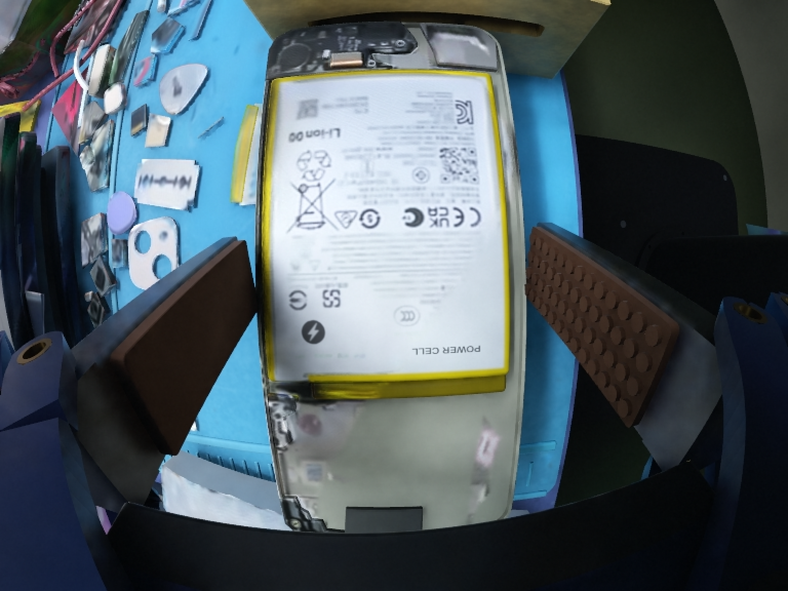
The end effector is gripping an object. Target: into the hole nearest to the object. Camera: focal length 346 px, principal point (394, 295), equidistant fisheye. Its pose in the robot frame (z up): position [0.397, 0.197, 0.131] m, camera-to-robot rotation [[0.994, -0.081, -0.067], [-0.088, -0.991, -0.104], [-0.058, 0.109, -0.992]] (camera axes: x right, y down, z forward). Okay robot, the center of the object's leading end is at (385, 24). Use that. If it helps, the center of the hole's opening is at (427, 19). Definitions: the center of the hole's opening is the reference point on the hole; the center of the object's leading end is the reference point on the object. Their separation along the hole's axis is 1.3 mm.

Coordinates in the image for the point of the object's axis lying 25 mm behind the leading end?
(385, 82)
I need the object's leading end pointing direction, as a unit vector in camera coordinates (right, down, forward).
[-0.02, -1.00, -0.04]
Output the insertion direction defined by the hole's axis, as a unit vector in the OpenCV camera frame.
[0.02, -0.99, -0.11]
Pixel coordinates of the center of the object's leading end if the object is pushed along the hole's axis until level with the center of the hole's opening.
(385, 21)
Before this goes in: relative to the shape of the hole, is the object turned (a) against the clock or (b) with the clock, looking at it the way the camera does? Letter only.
b
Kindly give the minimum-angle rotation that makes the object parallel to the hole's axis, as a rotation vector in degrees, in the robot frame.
[4, 0, -2]
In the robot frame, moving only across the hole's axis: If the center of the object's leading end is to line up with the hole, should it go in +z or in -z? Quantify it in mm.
1 mm +z
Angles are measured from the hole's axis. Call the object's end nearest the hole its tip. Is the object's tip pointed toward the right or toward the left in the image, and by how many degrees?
Toward the left, 2°
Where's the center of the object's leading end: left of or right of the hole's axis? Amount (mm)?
14 mm left
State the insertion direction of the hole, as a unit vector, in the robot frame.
[0.11, 0.99, 0.00]
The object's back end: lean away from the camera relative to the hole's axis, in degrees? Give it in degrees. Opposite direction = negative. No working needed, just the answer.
-4
